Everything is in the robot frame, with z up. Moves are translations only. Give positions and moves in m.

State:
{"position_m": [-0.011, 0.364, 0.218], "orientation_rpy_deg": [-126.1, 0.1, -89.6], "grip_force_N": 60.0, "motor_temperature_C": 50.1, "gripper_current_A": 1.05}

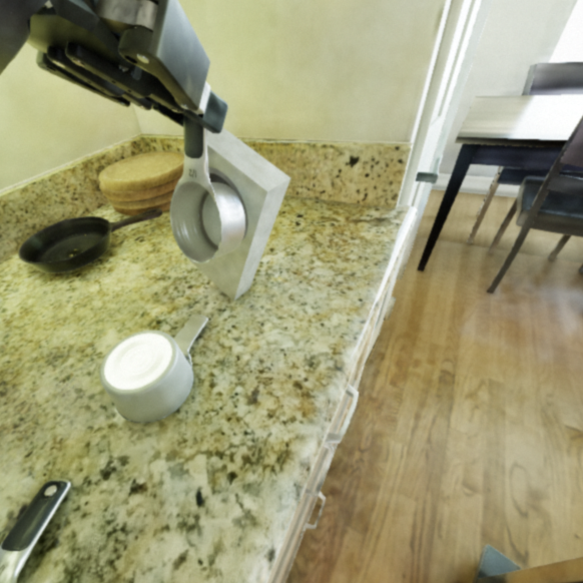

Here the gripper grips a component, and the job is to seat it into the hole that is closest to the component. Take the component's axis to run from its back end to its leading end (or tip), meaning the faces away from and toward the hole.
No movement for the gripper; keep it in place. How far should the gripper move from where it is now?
[0.000, 0.000, 0.000]
